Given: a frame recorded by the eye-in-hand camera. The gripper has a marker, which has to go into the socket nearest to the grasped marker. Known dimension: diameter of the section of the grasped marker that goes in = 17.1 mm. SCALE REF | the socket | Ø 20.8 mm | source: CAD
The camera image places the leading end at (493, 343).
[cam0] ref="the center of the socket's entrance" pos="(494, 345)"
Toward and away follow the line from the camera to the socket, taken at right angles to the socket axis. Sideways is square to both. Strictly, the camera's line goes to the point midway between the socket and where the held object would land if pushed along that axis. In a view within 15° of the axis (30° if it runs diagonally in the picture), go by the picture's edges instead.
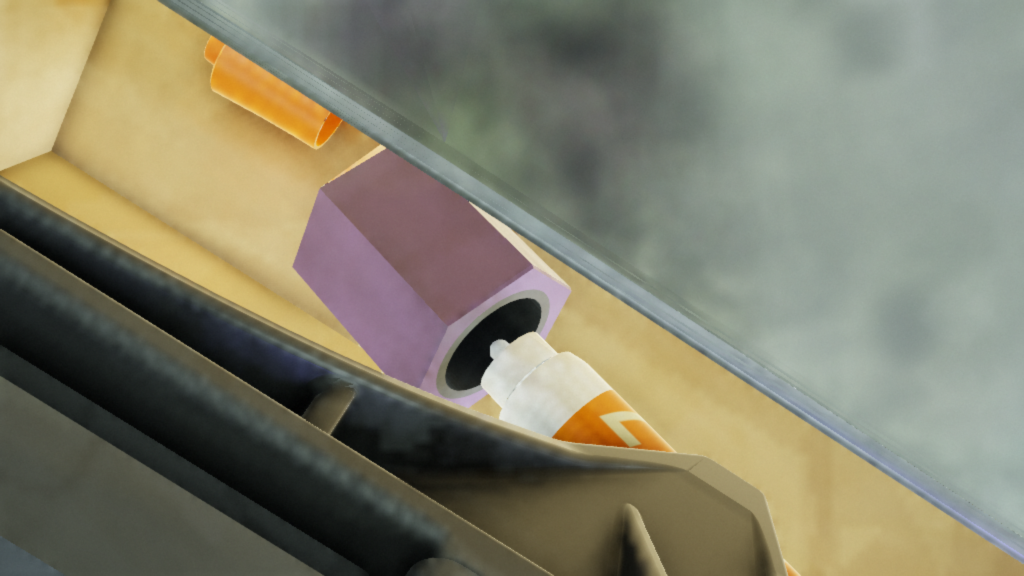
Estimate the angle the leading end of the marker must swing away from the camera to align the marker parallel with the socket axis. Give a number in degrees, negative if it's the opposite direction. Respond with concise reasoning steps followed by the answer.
If it were straight, the marker would be seen about 65° from end-on
It's seen about 71° from end-on
Its rear end leans 71 - 65 = 6° away from the camera, so its leading end points towards the camera
Answer: 6

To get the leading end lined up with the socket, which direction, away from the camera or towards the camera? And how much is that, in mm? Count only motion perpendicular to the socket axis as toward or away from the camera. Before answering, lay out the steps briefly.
Leading end at (493, 343), socket at (494, 345)
Gap along the axis ≈ 2.0 mm
Pushed straight in, it lands at (485, 335)
Its miss has a component of 13.2 px towards the camera
Scale that way ≈ 2.52 px/mm
Offset = 13.2 / 2.52 = 5.2 mm
Answer: away, 5.2 mm
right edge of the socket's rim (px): (539, 302)
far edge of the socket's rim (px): (511, 362)
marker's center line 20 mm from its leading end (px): (577, 429)
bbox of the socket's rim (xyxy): [445, 298, 541, 390]
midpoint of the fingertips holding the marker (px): (688, 520)
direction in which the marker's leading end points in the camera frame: [-0.67, -0.66, 0.34]
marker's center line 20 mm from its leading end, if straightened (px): (573, 427)
